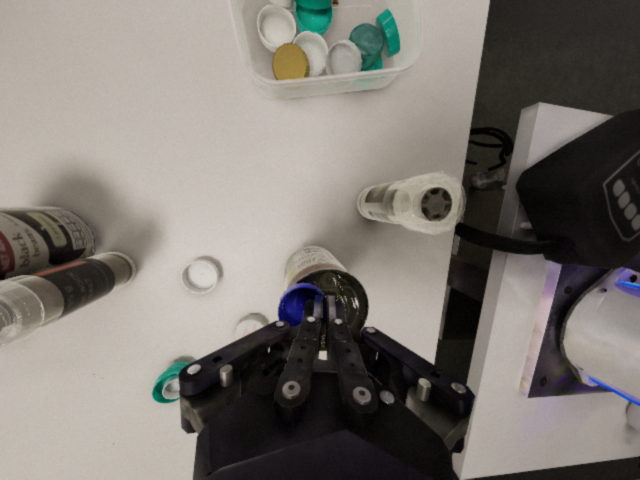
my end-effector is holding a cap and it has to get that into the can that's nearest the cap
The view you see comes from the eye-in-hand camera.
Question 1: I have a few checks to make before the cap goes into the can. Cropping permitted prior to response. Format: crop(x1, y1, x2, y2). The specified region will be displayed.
crop(150, 160, 380, 390)
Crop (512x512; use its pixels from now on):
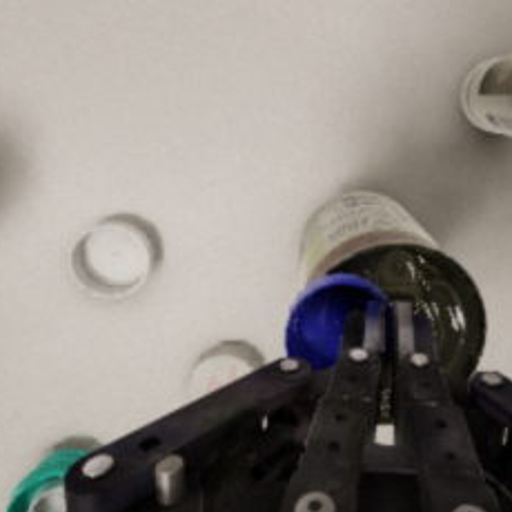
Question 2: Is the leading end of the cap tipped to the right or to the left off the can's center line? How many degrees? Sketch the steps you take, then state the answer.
Leading end at (339, 321)
10 mm back along its center line: (342, 334)
If it were straight, that would be at (341, 334)
The difference has a component of 0.1 px to the right
At about 2.88 px/mm, that's 0.1 / 2.88 = 0.0 mm
Its tail end leans asin(0.0 / 10) = 0° that way
Final answer: 0°
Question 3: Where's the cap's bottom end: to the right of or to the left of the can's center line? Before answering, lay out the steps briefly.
Leading end at (339, 321), can at (394, 336)
Gap along the axis ≈ 1.6 mm
Pushed straight in, it lands at (339, 320)
Its miss has a component of 47.7 px to the left
Scale that way ≈ 2.66 px/mm
Offset = 47.7 / 2.66 = 17.9 mm
Final answer: Left
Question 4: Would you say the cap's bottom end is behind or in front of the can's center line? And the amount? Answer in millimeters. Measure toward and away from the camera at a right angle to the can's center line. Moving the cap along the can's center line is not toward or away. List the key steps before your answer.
Leading end at (339, 321), can at (394, 336)
Gap along the axis ≈ 1.6 mm
Pushed straight in, it lands at (339, 320)
Its miss has a component of 33.1 px toward the viewer
Scale that way ≈ 2.44 px/mm
Offset = 33.1 / 2.44 = 13.6 mm
Final answer: In front, 13.6 mm
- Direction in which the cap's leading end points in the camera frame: [-0.16, -0.16, 0.97]
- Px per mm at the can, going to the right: 2.6
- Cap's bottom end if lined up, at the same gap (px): (394, 338)
